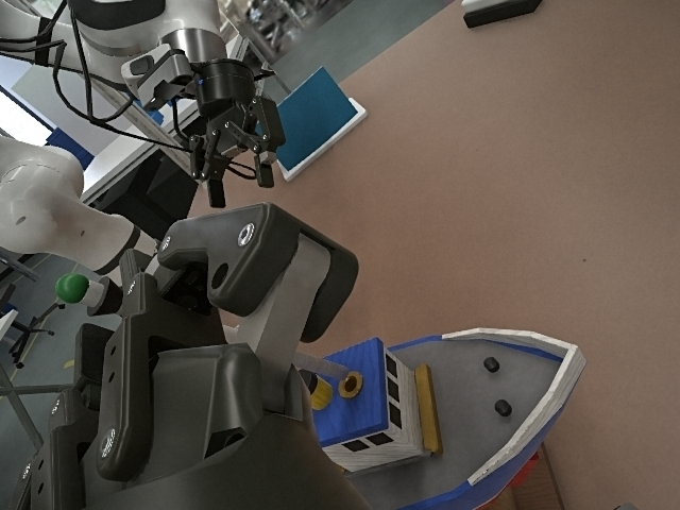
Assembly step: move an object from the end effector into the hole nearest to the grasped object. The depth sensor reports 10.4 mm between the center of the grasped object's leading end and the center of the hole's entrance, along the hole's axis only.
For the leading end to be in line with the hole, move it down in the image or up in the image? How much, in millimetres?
Down, 3.1 mm
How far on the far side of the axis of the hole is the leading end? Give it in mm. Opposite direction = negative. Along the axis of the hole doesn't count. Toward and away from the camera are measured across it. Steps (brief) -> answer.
Leading end at (345, 374), hole at (349, 384)
Gap along the axis ≈ 10.4 mm
Pushed straight in, it lands at (355, 382)
Its miss has a component of 3.5 px closer to the camera
Scale that way ≈ 1.26 px/mm
Offset = 3.5 / 1.26 = 2.8 mm
So: -2.8
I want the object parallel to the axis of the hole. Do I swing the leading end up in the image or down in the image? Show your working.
Leading end at (345, 374)
50 mm back along its center line: (278, 353)
If it were straight, that would be at (288, 330)
The difference has a component of 24.1 px down in the image
At about 2.05 px/mm, that's 24.1 / 2.05 = 11.8 mm
Its back end leans asin(11.8 / 50) = 14° that way, so its leading end points up in the image
So: Down
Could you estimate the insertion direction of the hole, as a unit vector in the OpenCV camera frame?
[0.58, 0.59, 0.56]
